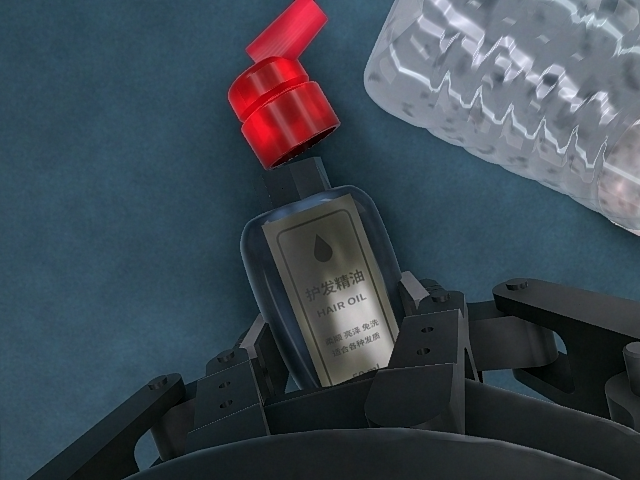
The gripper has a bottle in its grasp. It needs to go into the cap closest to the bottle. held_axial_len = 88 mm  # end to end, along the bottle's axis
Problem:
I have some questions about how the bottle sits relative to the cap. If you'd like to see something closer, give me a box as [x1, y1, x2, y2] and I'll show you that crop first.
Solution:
[190, 120, 490, 420]
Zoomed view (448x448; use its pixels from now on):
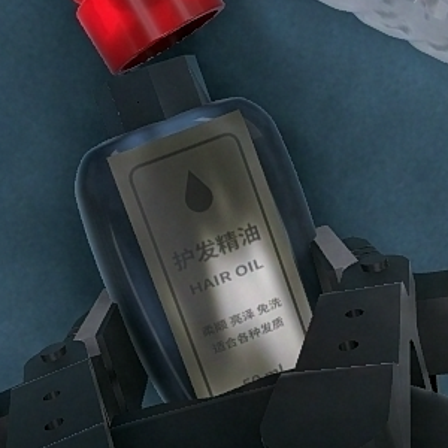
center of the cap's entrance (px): (169, 41)
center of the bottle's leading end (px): (143, 72)
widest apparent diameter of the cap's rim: 115 px
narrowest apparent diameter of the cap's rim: 11 px
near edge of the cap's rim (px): (167, 34)
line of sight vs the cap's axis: 84.5°
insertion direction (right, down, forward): [-0.52, -0.85, -0.12]
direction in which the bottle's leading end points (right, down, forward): [-0.34, -0.93, -0.11]
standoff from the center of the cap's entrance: 3 mm
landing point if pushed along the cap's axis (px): (136, 61)
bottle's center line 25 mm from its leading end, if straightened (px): (197, 161)
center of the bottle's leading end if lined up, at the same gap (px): (176, 52)
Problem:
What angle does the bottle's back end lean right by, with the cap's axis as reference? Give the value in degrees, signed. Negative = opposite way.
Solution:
-11.4
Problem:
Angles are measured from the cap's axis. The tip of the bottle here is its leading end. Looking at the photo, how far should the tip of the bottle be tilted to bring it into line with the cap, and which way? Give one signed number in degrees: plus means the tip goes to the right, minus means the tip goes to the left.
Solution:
-11.4°
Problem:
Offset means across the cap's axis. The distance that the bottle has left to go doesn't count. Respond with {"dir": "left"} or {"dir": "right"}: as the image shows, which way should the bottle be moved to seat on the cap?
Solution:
{"dir": "right"}
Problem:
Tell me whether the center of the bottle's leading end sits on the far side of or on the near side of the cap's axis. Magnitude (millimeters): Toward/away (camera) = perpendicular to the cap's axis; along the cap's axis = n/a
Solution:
Can't tell exactly from this view: somewhere between 12 mm to the near side and 3 mm to the far side. I'd look again from closer, or from another side.
